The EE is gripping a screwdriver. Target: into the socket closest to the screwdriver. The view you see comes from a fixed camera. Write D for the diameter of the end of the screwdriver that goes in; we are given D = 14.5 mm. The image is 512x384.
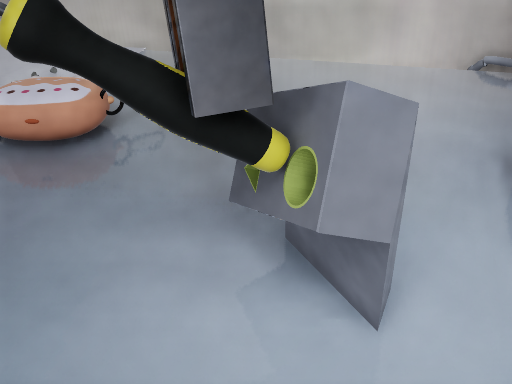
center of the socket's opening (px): (299,177)
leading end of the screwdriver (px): (282,157)
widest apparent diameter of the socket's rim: 58 px
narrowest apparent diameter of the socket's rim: 29 px
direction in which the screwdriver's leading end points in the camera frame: [0.81, 0.38, 0.45]
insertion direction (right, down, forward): [0.89, 0.16, 0.44]
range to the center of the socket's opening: 14.6 cm
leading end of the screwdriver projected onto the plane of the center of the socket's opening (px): (287,158)
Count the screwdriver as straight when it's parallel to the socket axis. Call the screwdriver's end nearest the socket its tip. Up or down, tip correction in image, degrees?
Up 14°
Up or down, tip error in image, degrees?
Down 14°
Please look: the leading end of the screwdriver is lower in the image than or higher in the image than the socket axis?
higher
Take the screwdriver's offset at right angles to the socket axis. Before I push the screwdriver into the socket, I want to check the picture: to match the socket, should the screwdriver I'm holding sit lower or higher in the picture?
lower
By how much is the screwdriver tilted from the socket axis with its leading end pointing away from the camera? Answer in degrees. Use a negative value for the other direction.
+1
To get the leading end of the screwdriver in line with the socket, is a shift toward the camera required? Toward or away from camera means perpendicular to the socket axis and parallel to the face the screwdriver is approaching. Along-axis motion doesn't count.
yes
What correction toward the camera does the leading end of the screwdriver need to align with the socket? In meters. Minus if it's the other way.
+0.010
